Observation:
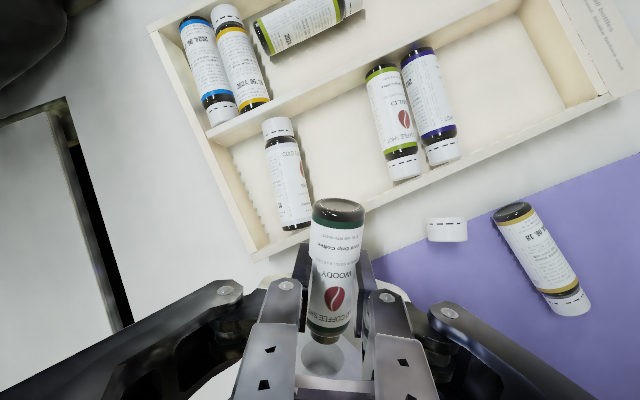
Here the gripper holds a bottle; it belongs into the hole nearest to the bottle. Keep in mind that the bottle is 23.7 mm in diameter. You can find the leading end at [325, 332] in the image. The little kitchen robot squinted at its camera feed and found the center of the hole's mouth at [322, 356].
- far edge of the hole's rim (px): [324, 339]
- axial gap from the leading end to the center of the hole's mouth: 22.2 mm
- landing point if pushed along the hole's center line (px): [321, 366]

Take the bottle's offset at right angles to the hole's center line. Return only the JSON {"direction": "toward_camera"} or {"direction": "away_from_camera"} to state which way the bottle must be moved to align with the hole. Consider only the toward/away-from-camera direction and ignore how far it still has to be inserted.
{"direction": "away_from_camera"}

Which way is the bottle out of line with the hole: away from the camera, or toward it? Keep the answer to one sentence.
It is out of line toward the camera.

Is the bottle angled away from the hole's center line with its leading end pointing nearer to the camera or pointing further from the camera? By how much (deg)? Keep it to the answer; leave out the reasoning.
2 degrees further
